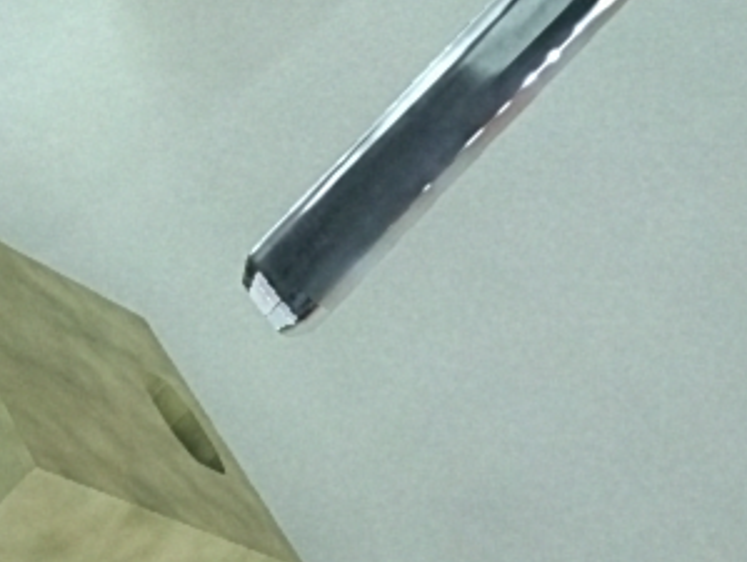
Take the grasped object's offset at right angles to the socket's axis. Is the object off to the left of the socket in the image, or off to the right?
It's off to the left.
